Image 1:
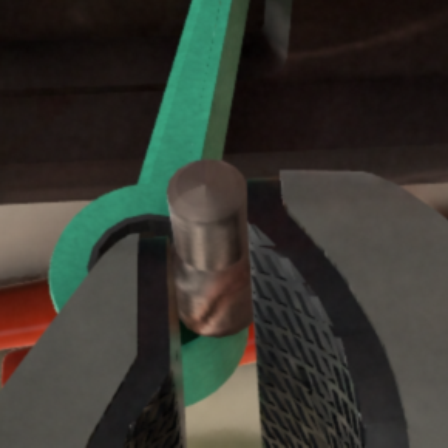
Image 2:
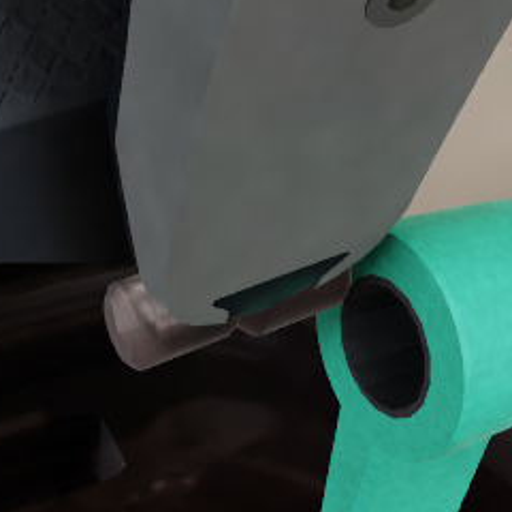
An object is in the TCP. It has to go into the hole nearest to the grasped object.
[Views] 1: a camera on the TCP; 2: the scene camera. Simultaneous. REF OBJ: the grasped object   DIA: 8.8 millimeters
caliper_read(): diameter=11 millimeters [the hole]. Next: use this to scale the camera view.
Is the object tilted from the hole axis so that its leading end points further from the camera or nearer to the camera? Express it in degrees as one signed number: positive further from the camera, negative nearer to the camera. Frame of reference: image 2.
-3
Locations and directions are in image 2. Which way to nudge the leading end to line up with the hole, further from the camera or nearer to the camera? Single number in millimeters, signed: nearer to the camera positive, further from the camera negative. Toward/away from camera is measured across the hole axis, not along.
+3
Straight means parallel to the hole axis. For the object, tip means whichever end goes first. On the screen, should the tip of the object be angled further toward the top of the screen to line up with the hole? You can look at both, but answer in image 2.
No
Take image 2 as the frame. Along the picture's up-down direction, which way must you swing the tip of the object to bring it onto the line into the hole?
Downward
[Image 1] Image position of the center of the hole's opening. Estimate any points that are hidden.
(146, 264)
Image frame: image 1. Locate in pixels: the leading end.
(219, 304)
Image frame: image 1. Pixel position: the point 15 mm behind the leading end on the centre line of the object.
(210, 219)
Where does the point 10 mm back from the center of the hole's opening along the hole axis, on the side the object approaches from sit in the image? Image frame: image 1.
(136, 216)
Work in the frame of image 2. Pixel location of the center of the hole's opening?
(382, 347)
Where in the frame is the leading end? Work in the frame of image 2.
(329, 254)
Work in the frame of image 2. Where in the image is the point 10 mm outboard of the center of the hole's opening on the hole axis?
(284, 379)
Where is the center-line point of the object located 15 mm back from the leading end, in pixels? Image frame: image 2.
(176, 308)
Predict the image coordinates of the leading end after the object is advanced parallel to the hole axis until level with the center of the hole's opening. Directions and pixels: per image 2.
(336, 252)
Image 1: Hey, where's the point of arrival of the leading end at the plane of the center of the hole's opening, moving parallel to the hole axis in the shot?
(219, 308)
